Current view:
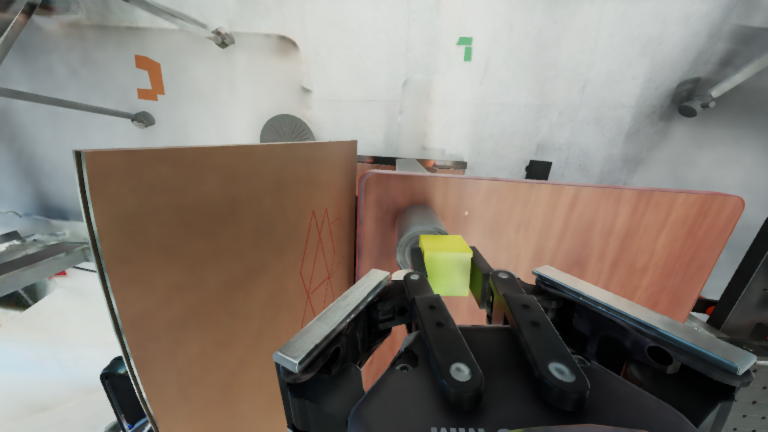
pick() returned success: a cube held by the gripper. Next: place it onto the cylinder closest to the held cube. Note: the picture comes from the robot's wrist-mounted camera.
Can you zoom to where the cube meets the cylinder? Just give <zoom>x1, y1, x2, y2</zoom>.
<zoom>360, 170, 530, 340</zoom>
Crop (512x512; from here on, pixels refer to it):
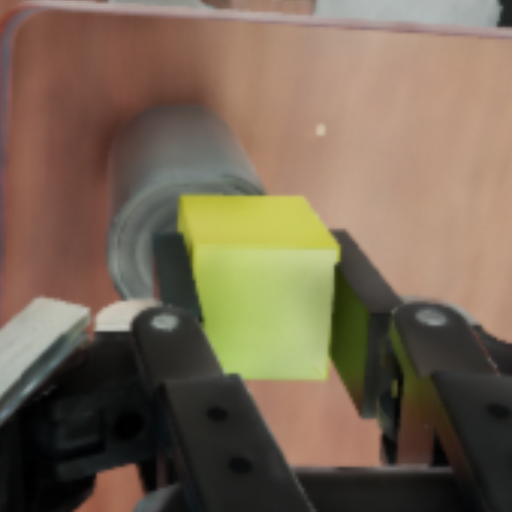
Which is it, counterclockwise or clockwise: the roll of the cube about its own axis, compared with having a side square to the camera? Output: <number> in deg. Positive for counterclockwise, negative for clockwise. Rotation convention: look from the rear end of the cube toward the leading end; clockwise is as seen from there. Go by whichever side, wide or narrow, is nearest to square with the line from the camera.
-23
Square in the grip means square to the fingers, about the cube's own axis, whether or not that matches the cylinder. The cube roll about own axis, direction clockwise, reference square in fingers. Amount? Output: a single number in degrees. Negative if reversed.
2
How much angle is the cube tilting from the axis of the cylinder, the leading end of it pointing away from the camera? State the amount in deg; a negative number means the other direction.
2
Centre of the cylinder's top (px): (196, 253)
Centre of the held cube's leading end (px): (237, 254)
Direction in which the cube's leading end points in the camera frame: [0.04, -0.27, 0.96]
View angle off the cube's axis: 26°
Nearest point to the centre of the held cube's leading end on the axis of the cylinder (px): (197, 256)
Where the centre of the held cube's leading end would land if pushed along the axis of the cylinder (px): (236, 251)
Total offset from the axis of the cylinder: 9.4 mm
